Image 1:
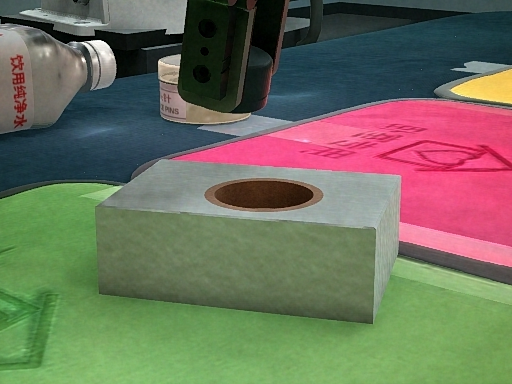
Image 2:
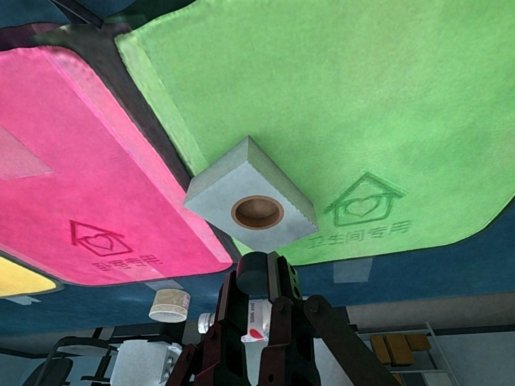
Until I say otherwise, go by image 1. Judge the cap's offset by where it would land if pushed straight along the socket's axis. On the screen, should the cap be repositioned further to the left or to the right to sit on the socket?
It should be repositioned further to the right.
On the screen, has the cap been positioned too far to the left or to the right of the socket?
It has been positioned too far to the left.
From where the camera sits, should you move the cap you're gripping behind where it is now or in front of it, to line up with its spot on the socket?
In front
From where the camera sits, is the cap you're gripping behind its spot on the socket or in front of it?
Behind
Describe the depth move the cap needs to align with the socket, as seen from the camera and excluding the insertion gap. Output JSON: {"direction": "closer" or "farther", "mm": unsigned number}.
{"direction": "closer", "mm": 19}
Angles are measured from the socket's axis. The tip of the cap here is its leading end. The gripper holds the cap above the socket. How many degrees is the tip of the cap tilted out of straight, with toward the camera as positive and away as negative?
-10.7°
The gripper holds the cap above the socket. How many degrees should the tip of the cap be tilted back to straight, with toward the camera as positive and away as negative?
+10.7°
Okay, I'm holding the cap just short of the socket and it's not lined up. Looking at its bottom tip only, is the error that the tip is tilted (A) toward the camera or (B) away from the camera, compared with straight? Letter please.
B
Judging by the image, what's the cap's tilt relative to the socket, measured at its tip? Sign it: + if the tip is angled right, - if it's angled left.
-8.4°
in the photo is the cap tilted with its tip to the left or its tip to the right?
left
